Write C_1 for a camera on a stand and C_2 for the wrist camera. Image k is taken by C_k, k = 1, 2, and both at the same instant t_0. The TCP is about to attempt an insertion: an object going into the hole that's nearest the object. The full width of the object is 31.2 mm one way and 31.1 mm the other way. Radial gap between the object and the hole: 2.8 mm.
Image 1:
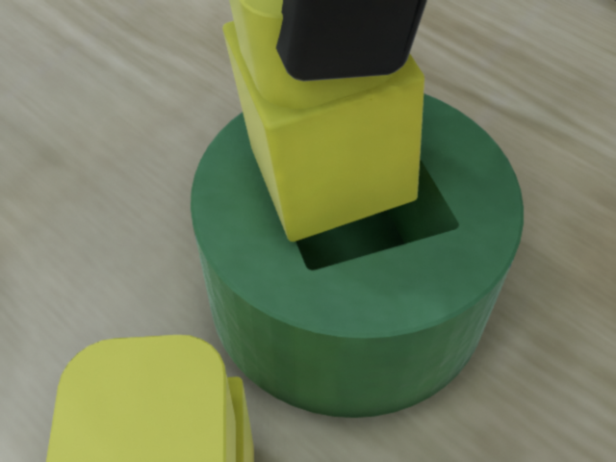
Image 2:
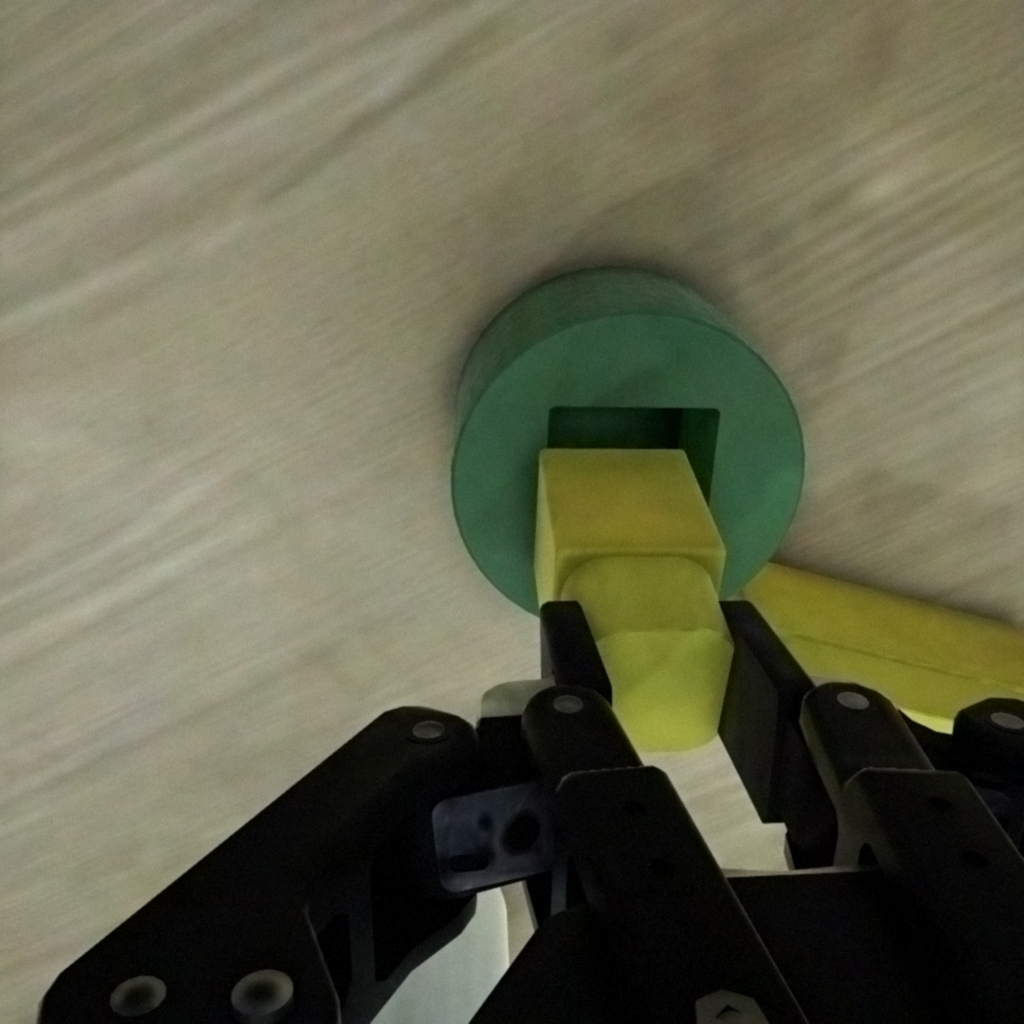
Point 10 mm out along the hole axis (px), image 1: [358, 160]
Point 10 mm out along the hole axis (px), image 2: [635, 505]
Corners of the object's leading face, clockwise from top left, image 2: [539, 447], [685, 448], [668, 567], [533, 568]
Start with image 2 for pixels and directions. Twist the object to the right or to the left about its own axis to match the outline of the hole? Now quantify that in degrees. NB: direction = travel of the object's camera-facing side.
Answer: 0°
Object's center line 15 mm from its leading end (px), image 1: [327, 128]
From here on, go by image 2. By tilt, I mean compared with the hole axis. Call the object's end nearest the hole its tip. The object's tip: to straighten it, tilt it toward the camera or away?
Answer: Away, by 6°.
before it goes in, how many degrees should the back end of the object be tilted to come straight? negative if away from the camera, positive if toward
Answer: +6°
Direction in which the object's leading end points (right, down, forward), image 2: [-0.05, -0.53, 0.84]
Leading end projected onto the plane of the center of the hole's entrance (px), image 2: [605, 504]
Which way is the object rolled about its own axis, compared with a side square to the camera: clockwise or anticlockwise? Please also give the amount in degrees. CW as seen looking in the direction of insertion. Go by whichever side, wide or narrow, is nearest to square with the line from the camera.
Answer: 17° clockwise
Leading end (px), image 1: [331, 171]
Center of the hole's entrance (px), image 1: [356, 189]
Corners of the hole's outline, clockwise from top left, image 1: [259, 153], [397, 119], [461, 227], [308, 271]
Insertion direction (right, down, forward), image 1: [0.00, 0.60, 0.80]
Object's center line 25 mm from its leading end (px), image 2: [623, 577]
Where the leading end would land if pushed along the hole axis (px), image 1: [331, 179]
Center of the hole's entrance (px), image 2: [628, 486]
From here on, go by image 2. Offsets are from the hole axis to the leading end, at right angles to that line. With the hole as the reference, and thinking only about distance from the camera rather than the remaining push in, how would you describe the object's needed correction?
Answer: Closer to the camera
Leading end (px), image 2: [606, 510]
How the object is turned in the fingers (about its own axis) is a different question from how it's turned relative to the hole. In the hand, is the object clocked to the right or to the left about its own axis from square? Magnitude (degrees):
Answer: 0°
